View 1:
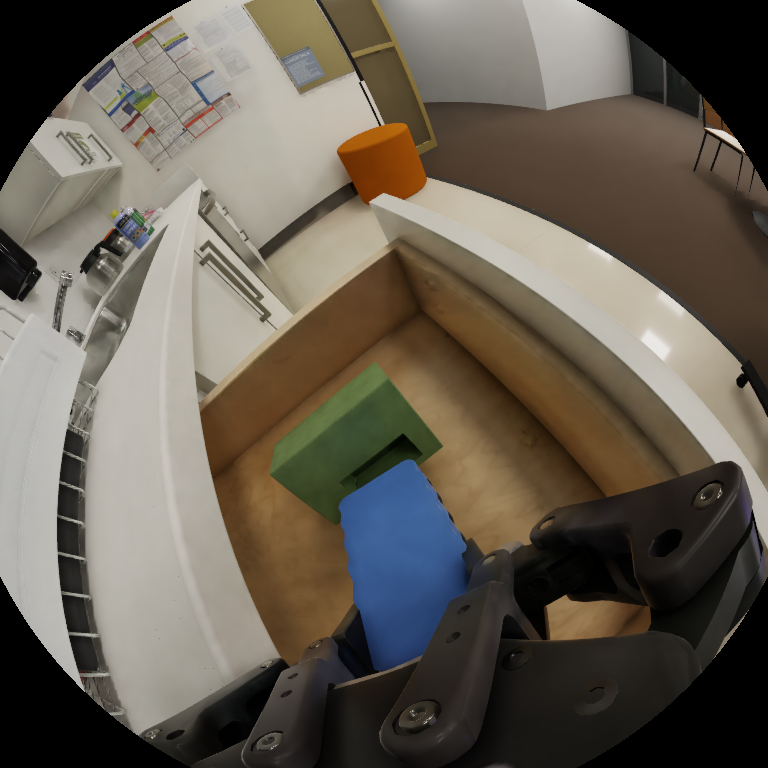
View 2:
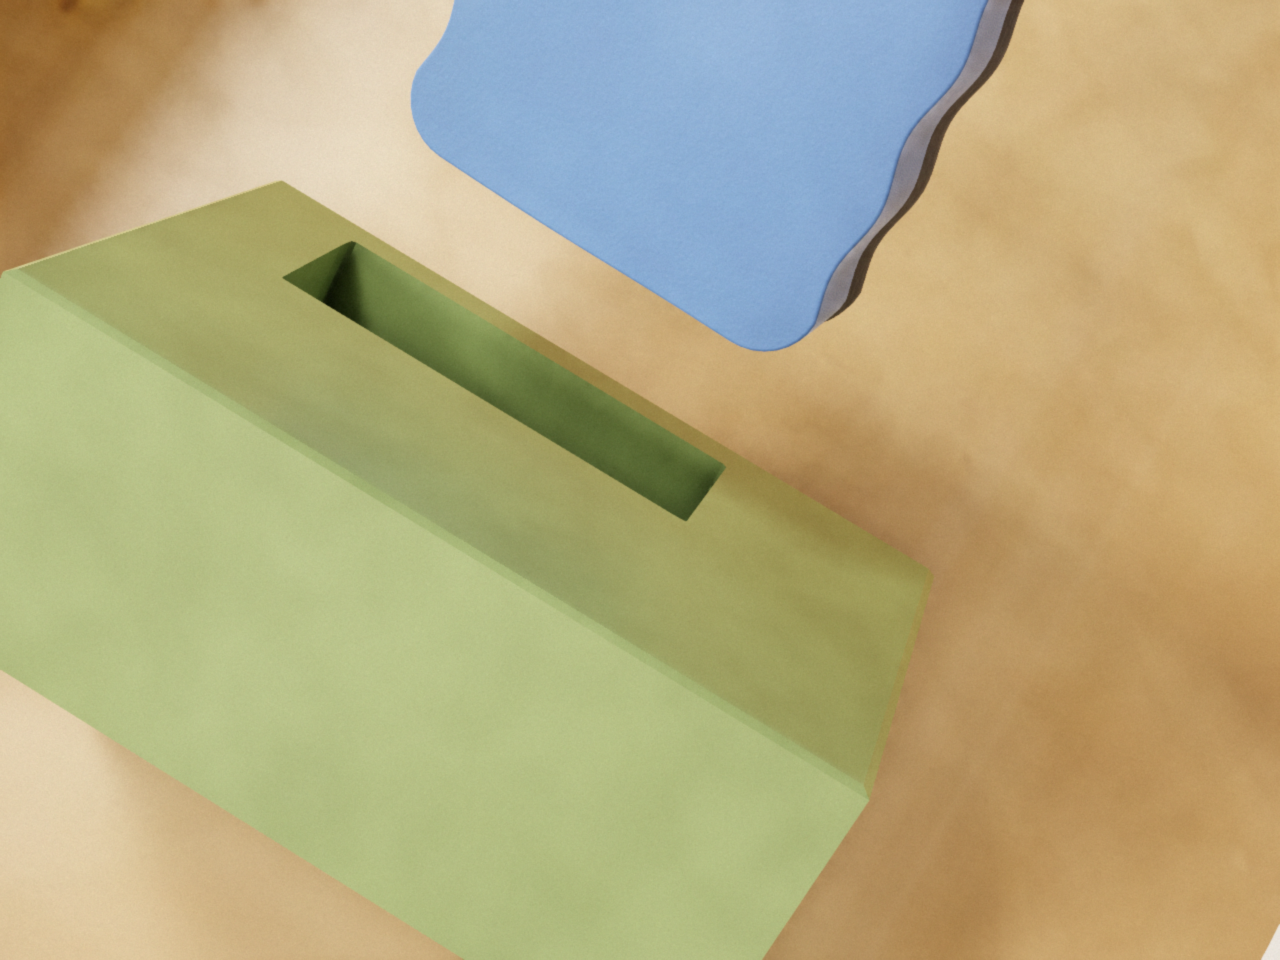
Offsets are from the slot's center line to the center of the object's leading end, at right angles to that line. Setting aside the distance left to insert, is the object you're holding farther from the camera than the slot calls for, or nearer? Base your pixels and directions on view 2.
Nearer

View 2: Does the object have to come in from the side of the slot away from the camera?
No

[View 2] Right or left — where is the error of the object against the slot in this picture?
Right

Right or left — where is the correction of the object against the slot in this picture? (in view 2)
Left

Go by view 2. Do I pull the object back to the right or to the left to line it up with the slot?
left

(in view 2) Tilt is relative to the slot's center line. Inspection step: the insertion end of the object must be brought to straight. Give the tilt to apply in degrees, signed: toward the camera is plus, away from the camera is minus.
2°

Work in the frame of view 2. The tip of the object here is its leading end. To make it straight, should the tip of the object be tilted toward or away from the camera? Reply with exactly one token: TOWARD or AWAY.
TOWARD

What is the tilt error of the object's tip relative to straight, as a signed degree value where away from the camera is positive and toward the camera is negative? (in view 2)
+2°
